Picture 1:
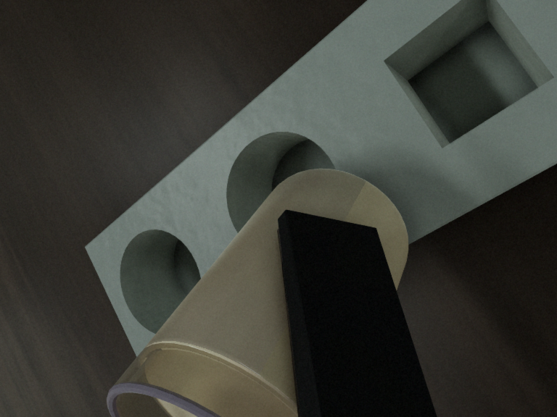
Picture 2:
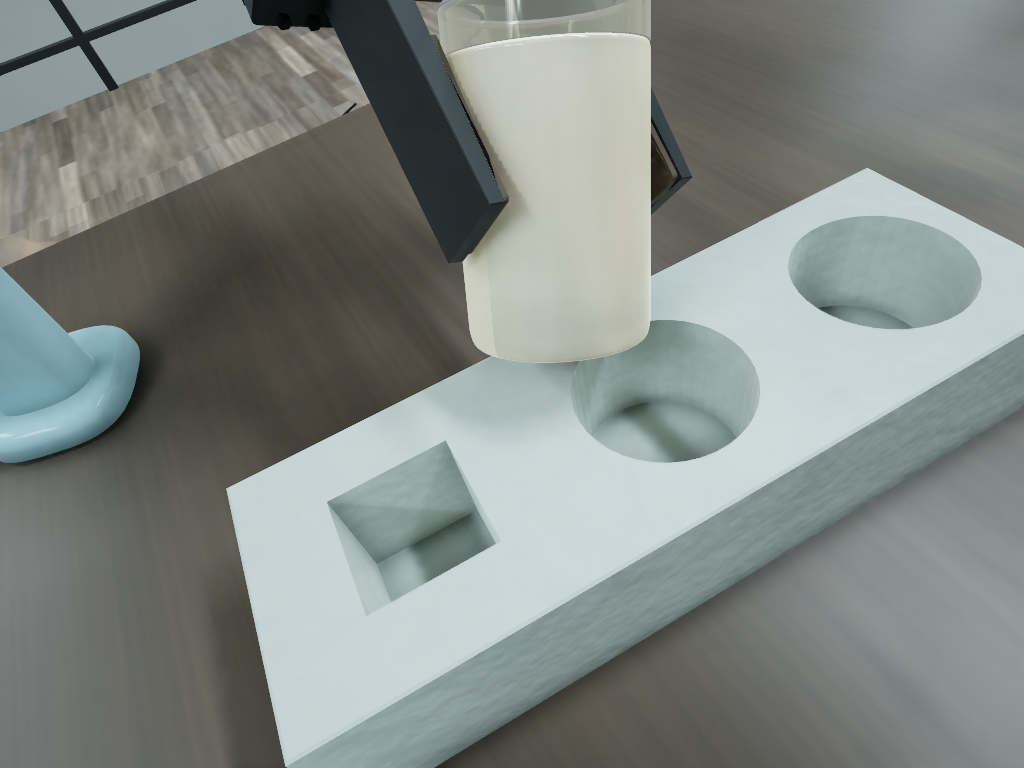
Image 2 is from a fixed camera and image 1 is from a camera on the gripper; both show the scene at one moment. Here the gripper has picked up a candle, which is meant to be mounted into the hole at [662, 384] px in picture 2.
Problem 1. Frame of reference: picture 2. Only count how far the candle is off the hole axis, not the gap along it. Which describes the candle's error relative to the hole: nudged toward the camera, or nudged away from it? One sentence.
It's nudged away from the camera.
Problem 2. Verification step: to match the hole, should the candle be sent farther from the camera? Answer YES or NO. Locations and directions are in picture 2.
NO
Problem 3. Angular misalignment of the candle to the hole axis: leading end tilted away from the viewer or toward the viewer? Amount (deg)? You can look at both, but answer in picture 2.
toward, 29 deg
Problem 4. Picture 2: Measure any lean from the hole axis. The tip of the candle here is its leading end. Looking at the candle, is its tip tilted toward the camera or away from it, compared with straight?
toward
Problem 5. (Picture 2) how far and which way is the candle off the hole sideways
27.0 mm left
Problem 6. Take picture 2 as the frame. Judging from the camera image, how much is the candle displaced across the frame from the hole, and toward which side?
27.0 mm toward the left
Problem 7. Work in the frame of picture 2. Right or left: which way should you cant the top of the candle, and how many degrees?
Left, 4 degrees
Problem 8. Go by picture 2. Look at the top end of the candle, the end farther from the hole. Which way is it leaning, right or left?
Right
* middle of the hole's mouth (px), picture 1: (280, 197)
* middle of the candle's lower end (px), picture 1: (336, 228)
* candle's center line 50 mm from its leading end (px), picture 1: (272, 341)
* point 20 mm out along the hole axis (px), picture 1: (254, 200)
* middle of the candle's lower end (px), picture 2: (559, 336)
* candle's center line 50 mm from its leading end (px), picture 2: (550, 149)
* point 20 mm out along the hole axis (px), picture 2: (661, 335)
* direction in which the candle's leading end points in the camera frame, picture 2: [0.08, 0.94, 0.34]
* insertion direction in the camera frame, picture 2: [0.18, 0.64, 0.75]
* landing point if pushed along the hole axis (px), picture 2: (564, 363)
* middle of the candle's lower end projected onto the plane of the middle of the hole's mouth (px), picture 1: (347, 224)
